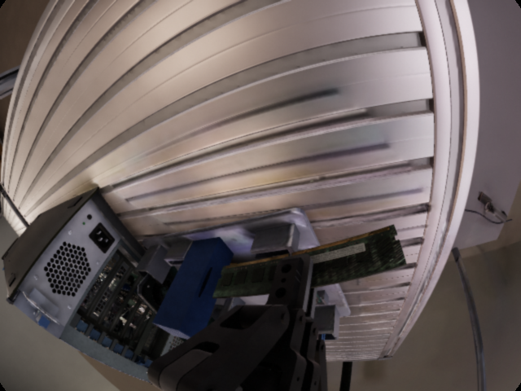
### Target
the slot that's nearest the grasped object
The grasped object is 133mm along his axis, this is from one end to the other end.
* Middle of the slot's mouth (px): (205, 281)
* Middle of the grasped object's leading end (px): (218, 281)
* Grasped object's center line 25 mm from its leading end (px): (243, 278)
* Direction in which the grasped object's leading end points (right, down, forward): [-0.85, 0.31, 0.43]
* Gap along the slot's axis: 14.1 mm
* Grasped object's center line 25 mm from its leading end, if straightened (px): (244, 281)
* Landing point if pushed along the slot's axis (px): (205, 281)
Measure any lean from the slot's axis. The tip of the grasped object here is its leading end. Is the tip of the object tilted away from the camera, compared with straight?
Yes
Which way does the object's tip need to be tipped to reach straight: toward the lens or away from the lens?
Toward the lens, by 2°.
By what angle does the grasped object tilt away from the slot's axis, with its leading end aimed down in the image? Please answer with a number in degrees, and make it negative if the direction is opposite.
5
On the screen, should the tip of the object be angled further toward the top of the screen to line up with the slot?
Yes
